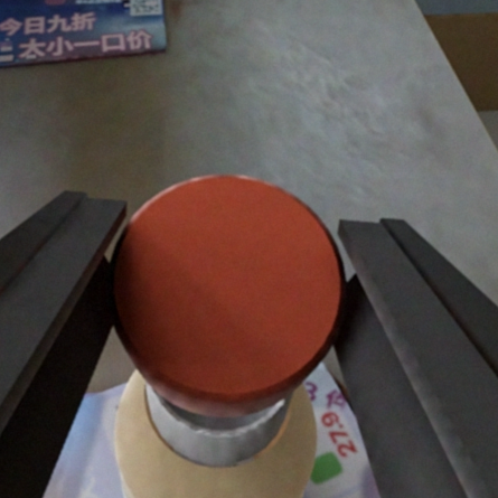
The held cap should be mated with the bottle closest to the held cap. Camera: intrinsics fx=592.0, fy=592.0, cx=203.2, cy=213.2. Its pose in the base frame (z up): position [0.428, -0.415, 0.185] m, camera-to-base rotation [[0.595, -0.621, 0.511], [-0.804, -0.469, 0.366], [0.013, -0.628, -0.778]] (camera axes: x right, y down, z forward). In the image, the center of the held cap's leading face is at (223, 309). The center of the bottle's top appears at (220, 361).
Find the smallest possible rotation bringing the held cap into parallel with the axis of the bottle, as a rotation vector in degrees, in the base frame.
[-8, 12, 0]
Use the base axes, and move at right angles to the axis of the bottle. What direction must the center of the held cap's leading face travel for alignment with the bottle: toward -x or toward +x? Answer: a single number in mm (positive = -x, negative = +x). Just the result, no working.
-1.9
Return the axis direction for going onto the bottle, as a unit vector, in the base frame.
[0.00, 0.00, -1.00]
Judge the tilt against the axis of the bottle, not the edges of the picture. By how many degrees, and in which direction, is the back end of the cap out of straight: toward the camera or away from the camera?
14°, toward the camera
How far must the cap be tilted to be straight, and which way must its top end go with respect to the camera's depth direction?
14 degrees, top end away from the camera
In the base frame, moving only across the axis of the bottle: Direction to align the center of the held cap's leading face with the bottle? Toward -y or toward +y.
+y
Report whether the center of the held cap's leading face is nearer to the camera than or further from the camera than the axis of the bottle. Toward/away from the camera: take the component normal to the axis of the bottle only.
Nearer
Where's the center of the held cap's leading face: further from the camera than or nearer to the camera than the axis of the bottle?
Nearer
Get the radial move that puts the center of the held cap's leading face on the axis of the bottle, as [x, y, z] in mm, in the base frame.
[1.9, 0.9, 0.0]
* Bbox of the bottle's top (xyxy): [143, 295, 297, 439]
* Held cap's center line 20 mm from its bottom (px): (226, 277)
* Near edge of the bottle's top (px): (214, 440)
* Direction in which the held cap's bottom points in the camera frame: [0.00, 0.42, 0.91]
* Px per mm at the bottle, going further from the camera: 4.0
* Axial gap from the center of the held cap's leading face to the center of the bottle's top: 27.7 mm
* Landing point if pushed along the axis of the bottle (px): (219, 369)
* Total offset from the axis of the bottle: 2.1 mm
